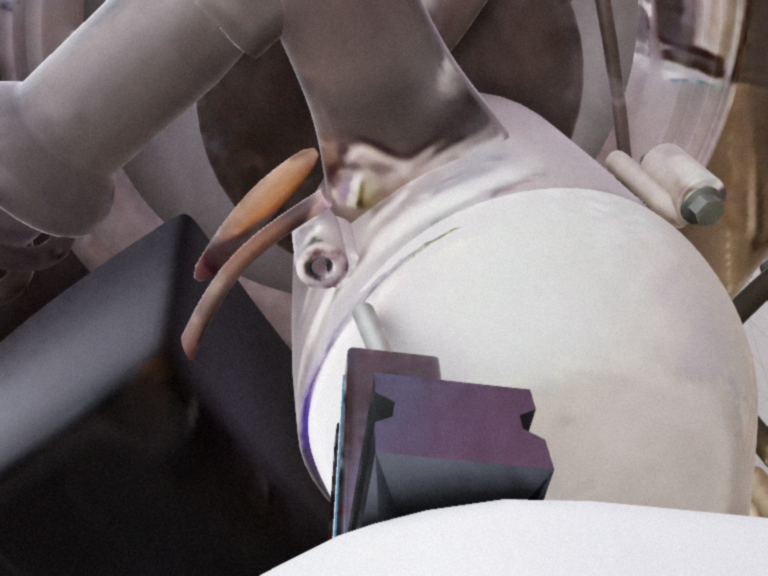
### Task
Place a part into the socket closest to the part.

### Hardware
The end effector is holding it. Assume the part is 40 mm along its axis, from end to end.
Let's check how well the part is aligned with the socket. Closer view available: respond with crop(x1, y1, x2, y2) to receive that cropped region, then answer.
crop(270, 230, 410, 370)
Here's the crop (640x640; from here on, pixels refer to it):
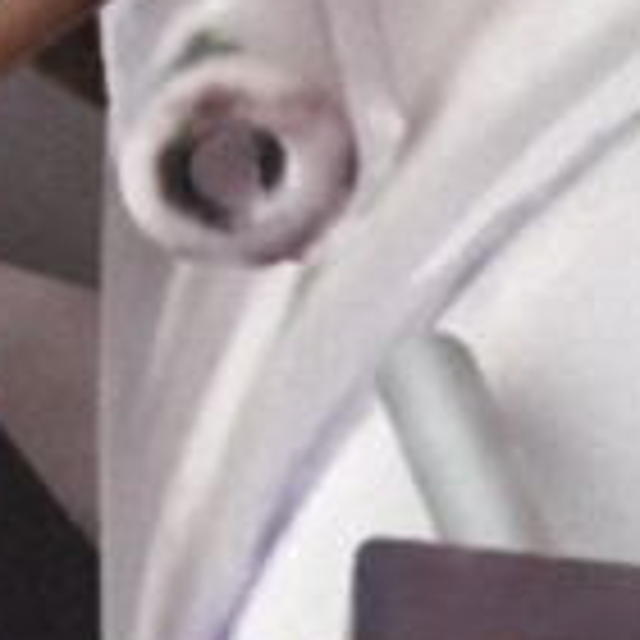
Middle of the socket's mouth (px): [240, 174]
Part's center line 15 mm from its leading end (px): [491, 525]
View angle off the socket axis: 32 deg
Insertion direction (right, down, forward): [-0.15, -0.55, 0.82]
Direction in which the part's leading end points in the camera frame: [-0.27, -0.53, 0.81]
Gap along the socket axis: 2.20 cm
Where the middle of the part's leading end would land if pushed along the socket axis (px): [378, 166]

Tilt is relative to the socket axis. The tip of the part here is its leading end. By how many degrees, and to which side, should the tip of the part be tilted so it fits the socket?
7° to the right

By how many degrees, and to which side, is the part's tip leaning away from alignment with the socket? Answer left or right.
7 degrees, left

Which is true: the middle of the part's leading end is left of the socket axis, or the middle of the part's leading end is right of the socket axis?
Right

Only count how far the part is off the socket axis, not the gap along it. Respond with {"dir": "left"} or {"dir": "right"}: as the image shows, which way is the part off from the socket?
{"dir": "right"}

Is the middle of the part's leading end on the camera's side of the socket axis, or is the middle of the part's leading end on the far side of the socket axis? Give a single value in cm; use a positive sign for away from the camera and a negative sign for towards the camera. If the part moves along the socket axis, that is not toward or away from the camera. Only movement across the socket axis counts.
0.13

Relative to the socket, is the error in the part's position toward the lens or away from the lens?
Away from the lens
